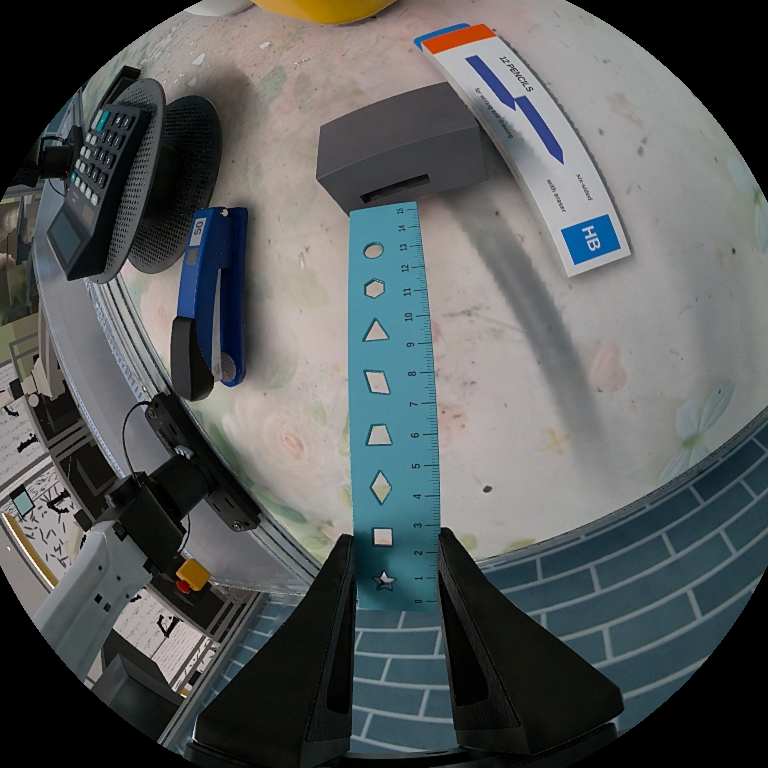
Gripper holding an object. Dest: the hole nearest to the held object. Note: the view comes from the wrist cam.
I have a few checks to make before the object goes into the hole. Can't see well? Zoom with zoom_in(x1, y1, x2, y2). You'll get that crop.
zoom_in(220, 90, 570, 440)
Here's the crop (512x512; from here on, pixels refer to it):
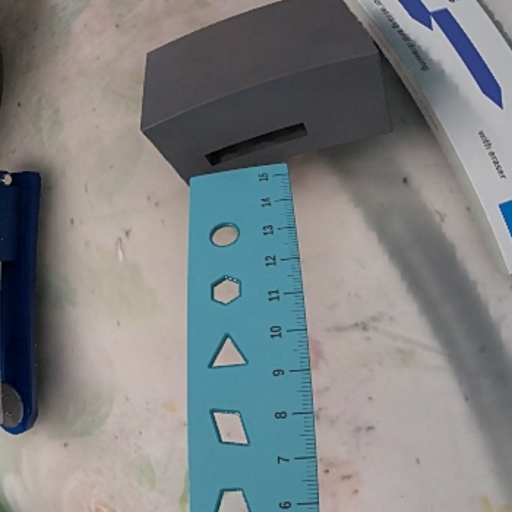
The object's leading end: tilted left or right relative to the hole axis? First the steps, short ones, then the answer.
Leading end at [238, 170]
50 mm back along its center line: [245, 317]
If it were straight, that would be at [257, 315]
The difference has a component of 12.7 px left
At about 4.11 px/mm, that's 12.7 / 4.11 = 3.1 mm
Its back end leans asin(3.1 / 50) = 4° that way, so its leading end points right
So: right
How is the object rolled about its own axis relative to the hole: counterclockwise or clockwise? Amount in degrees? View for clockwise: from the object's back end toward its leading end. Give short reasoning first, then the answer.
Across its leading end, its midline runs from [190, 178] to [287, 164]
Matched to the hole, that would run from [194, 184] to [285, 157]
So it's rolled about 11° clockwise
So: clockwise, 11°
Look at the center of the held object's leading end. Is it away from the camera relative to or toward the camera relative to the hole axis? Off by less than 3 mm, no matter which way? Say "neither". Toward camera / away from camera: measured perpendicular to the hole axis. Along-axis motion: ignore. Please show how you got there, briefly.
Leading end at [238, 170], hole at [255, 144]
Gap along the axis ≈ 15.9 mm
Pushed straight in, it lands at [233, 138]
Its miss has a component of 9.0 px toward the camera
Scale that way ≈ 2.2 px/mm
Offset = 9.0 / 2.2 = 4.1 mm
So: toward
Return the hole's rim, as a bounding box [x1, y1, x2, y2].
[203, 122, 308, 166]
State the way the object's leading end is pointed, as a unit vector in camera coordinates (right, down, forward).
[-0.03, -0.98, 0.17]
